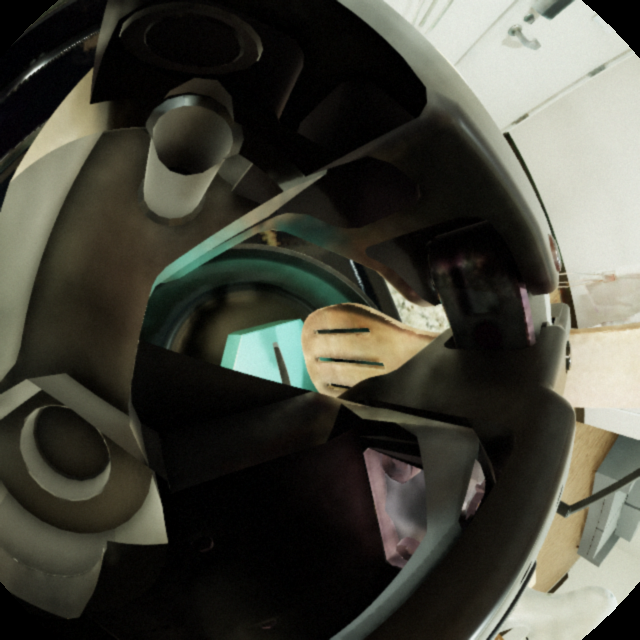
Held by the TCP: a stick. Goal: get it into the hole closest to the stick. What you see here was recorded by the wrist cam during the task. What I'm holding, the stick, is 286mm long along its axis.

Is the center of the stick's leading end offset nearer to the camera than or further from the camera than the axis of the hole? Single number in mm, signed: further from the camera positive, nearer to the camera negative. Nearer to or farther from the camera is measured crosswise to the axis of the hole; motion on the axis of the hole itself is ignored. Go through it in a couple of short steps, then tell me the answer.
Leading end at (305, 357), hole at (286, 382)
Gap along the axis ≈ 27.9 mm
Pushed straight in, it lands at (282, 354)
Its miss has a component of 8.8 px nearer to the camera
Scale that way ≈ 1.25 px/mm
Offset = 8.8 / 1.25 = 7.0 mm
So: -7.0
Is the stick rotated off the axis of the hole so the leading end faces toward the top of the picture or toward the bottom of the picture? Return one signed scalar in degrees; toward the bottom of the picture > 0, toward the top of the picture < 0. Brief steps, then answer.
Leading end at (305, 357)
50 mm back along its center line: (365, 361)
If it were straight, that would be at (365, 364)
The difference has a component of 2.3 px toward the top of the picture
At about 2.12 px/mm, that's 2.3 / 2.12 = 1.1 mm
Its back end leans asin(1.1 / 50) = 1° that way, so its leading end points toward the bottom of the picture
So: 1
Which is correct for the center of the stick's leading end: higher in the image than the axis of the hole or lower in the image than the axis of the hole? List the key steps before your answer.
Leading end at (305, 357), hole at (286, 382)
Gap along the axis ≈ 27.9 mm
Pushed straight in, it lands at (282, 354)
Its miss has a component of 26.5 px toward the top of the picture
Scale that way ≈ 1.44 px/mm
Offset = 26.5 / 1.44 = 18.4 mm
So: higher
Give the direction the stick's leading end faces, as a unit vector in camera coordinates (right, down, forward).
[-0.60, 0.06, 0.80]
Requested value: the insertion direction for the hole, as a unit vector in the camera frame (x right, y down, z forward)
[-0.60, 0.04, 0.80]
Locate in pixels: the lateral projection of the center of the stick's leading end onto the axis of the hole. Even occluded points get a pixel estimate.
(309, 388)
